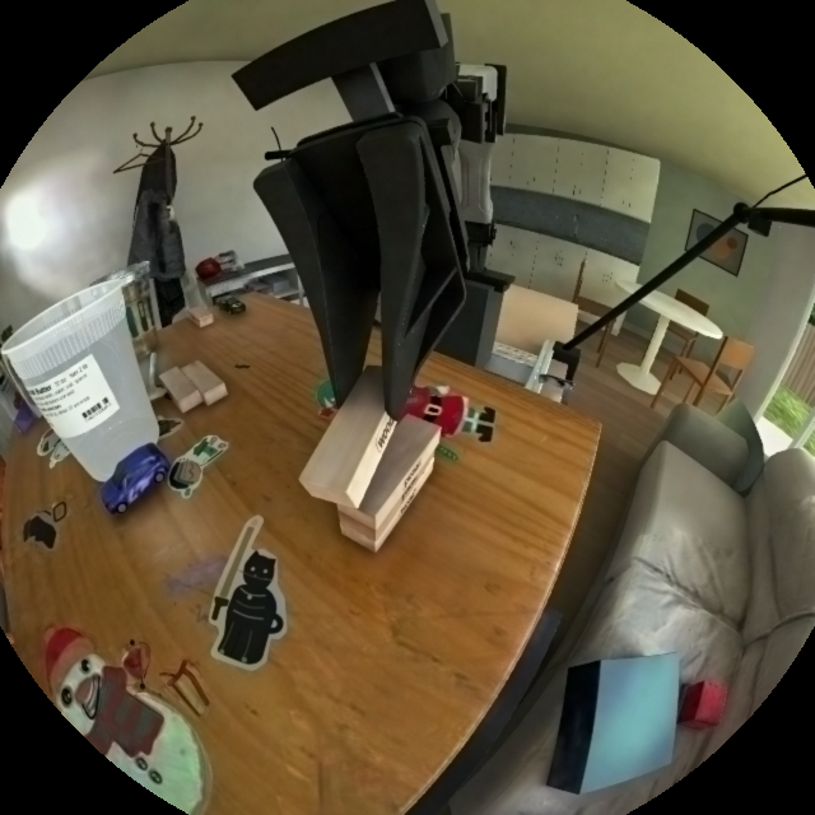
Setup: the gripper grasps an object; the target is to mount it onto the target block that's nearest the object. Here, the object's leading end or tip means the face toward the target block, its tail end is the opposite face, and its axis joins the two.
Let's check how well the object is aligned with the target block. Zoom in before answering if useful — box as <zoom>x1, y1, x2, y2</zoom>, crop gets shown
<zoom>190, 250, 480, 540</zoom>
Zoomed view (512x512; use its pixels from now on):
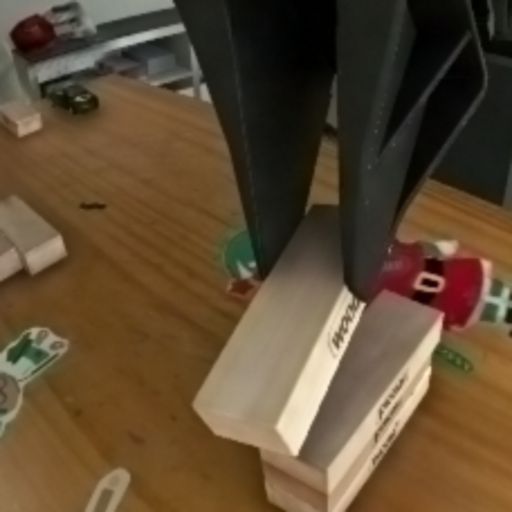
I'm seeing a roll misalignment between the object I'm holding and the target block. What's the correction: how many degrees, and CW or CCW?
10° CW
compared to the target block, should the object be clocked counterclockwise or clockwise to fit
clockwise
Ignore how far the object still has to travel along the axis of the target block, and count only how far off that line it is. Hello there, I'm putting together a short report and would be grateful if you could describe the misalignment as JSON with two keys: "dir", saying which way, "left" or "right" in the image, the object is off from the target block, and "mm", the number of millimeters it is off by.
{"dir": "left", "mm": 14.1}
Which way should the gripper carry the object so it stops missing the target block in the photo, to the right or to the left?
It should carry it to the right.
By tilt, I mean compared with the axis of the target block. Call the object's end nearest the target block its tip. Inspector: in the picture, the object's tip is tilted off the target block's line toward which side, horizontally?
Right
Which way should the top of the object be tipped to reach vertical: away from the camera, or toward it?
away
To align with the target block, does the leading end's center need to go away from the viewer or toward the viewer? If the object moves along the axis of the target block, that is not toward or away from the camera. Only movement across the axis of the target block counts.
Away
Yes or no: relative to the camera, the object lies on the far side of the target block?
No
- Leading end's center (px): [311, 330]
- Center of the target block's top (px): [359, 365]
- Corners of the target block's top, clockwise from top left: [383, 286], [446, 311], [328, 472], [252, 430]
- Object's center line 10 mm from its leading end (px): [301, 306]
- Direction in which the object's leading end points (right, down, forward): [0.19, 0.70, 0.69]
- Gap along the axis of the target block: 20.8 mm
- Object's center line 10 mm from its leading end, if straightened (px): [310, 303]
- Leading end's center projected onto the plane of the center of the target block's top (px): [314, 380]
